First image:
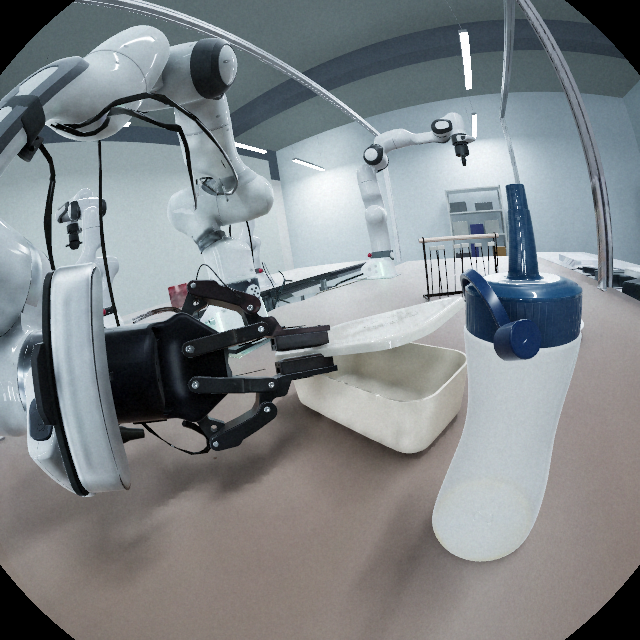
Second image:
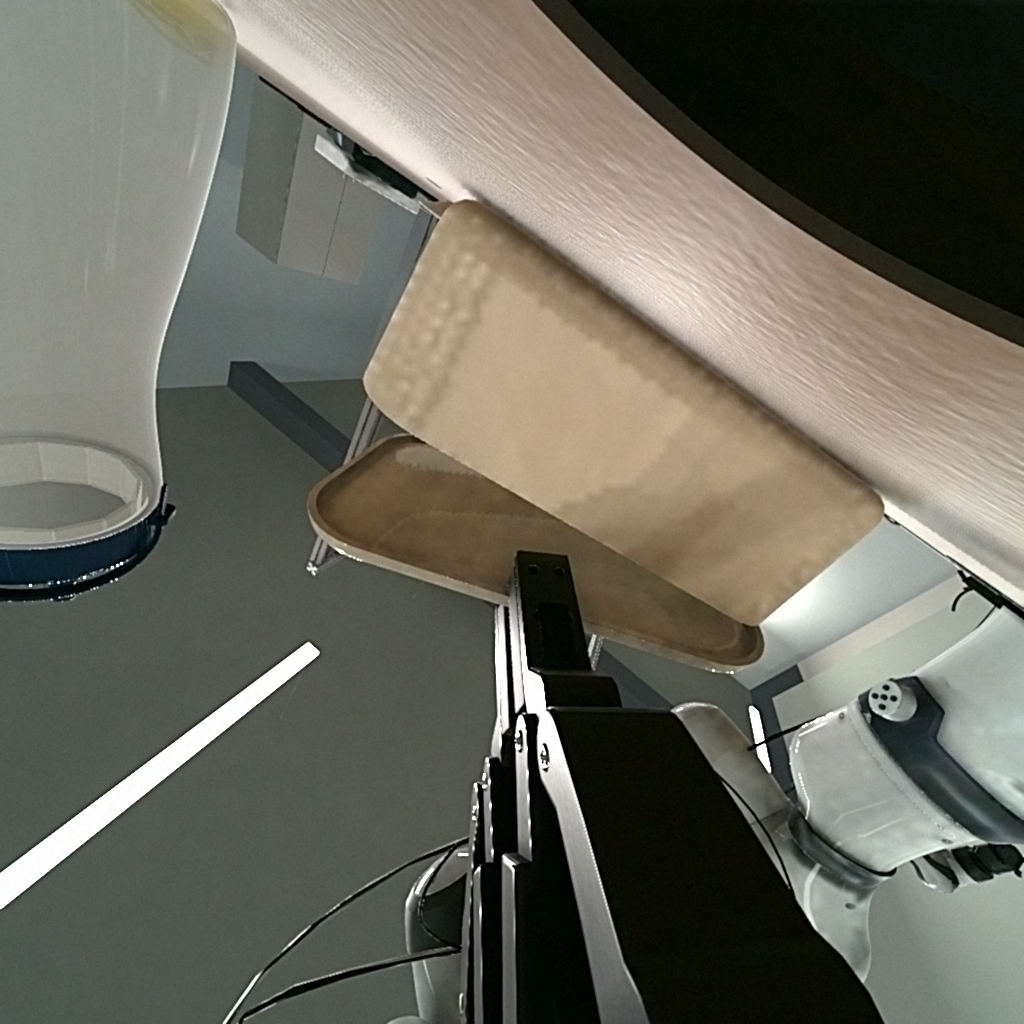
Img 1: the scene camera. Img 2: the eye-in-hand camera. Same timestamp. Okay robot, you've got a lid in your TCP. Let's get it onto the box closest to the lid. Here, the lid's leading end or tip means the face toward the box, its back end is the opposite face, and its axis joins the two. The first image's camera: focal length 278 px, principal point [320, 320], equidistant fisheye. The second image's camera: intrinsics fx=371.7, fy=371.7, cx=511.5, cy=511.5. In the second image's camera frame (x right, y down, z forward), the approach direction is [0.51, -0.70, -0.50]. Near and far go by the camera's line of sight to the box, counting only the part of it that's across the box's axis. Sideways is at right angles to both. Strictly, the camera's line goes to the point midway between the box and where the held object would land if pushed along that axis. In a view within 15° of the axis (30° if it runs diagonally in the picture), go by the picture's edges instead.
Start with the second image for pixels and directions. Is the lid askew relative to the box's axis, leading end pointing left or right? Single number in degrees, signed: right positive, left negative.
-15

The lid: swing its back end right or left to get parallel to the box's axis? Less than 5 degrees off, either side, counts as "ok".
left

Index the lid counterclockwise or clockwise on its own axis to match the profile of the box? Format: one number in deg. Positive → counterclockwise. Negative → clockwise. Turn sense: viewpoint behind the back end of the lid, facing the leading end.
-3

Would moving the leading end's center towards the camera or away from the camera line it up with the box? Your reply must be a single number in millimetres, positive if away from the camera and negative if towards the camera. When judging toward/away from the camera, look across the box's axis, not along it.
9.6

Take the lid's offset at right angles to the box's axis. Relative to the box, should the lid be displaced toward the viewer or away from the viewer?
Away from the viewer
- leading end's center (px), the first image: [361, 334]
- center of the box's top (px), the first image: [370, 357]
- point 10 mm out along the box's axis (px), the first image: [369, 348]
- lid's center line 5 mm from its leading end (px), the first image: [360, 329]
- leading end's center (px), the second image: [545, 520]
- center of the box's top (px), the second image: [581, 468]
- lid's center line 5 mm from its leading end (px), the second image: [542, 528]
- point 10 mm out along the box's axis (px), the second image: [569, 483]
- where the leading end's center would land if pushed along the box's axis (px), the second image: [580, 476]
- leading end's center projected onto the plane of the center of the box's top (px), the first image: [364, 360]

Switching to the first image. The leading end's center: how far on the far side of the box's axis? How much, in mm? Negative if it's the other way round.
-7.8

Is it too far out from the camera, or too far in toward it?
Too far in toward the camera, 7.8 mm.
